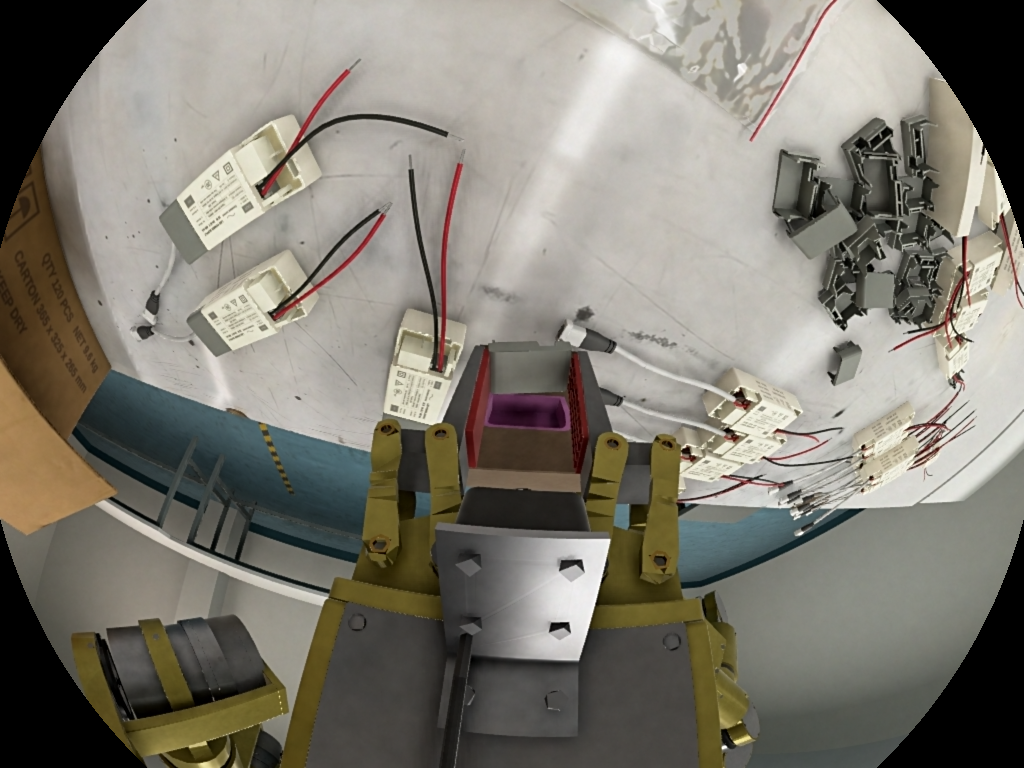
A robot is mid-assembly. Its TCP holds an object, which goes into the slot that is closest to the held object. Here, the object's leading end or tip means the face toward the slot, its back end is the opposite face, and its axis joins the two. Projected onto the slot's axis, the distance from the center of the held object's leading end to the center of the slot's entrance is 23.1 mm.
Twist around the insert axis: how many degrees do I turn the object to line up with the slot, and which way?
5.2°, clockwise
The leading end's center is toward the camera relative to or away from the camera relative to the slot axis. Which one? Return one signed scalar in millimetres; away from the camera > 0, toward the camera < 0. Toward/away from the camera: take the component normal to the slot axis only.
0.1
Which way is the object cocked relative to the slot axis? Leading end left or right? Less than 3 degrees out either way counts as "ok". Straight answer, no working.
Right
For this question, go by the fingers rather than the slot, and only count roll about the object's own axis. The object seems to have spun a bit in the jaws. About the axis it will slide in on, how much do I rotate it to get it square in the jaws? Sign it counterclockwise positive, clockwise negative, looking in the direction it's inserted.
-8.3°
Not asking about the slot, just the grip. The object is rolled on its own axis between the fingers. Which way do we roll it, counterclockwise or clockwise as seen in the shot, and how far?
Clockwise, 8.3°
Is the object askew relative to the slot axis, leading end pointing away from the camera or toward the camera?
Toward
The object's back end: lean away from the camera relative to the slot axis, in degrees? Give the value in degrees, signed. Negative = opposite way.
11.3
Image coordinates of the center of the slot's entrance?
(526, 410)
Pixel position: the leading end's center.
(527, 383)
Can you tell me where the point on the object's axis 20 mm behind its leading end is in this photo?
(529, 350)
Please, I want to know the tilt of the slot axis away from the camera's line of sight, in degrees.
38.1 degrees
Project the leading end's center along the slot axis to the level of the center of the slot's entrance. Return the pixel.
(523, 410)
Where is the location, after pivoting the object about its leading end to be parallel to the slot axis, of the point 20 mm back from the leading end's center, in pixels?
(531, 355)
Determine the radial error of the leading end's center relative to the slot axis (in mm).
2.1 mm
